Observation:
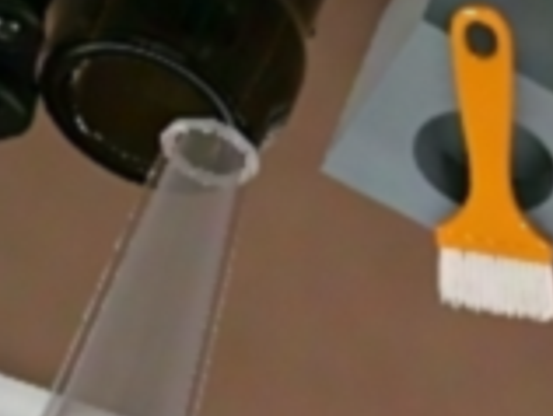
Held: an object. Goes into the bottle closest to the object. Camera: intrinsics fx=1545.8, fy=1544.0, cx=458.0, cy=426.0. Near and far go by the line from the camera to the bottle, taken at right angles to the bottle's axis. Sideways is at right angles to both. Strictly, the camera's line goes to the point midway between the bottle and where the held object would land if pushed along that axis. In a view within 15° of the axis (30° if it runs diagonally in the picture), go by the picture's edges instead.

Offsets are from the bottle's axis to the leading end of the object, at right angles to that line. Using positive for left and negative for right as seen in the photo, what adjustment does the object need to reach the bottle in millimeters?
+9 mm
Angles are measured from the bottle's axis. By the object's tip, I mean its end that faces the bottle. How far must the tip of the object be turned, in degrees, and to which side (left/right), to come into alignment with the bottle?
5 degrees, right
